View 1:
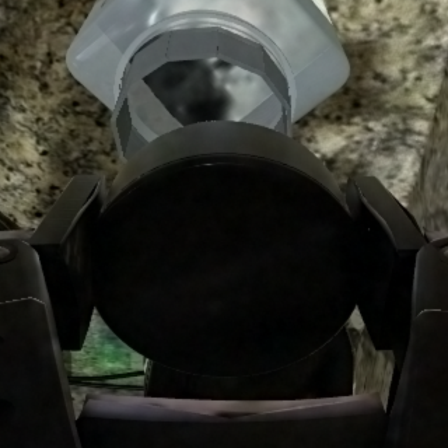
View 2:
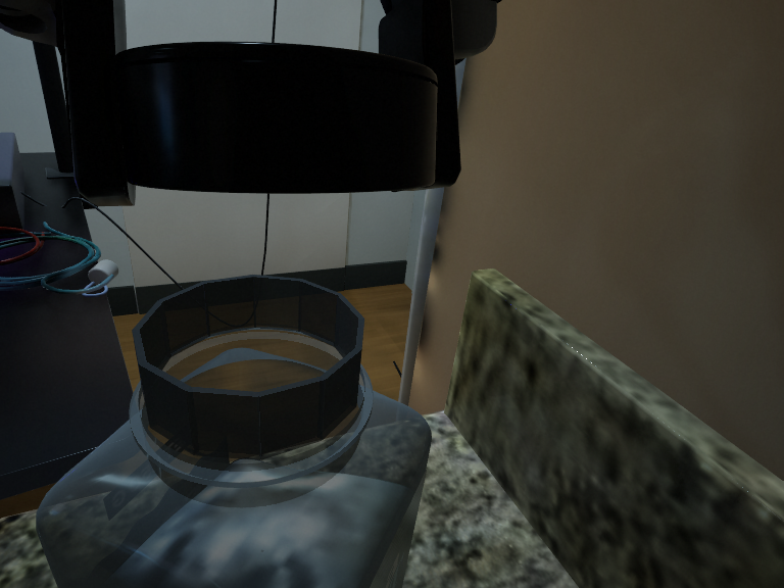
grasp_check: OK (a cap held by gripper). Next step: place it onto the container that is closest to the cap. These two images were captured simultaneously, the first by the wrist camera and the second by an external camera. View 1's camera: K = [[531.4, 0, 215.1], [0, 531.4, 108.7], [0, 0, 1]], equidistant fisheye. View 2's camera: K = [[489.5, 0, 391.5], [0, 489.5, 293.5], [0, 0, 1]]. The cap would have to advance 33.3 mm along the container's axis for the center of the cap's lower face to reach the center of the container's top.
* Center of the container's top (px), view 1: (202, 135)
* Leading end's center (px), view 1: (225, 234)
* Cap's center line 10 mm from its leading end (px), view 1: (225, 261)
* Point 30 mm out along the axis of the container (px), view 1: (196, 213)
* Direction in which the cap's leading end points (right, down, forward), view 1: [0.01, -0.35, 0.94]
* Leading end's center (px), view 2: (289, 180)
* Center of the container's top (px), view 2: (256, 324)
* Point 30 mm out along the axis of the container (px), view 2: (251, 192)
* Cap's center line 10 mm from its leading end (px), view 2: (287, 125)
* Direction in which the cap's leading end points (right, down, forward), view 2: [-0.02, 0.96, 0.29]
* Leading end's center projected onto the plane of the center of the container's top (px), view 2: (289, 327)
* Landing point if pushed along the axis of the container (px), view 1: (226, 145)
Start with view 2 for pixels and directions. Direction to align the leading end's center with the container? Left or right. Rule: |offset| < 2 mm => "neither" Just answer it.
Left
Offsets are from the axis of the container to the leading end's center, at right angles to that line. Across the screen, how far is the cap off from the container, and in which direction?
7.1 mm to the right
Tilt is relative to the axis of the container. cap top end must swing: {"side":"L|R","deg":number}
{"side":"R","deg":2}
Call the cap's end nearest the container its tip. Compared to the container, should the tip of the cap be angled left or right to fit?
Left.
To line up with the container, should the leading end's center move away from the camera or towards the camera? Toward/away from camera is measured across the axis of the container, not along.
Away
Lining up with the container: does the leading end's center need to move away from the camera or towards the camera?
Away
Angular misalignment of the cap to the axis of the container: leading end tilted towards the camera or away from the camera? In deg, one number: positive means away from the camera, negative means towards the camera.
-12
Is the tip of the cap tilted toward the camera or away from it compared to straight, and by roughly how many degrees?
Toward the camera, 12°
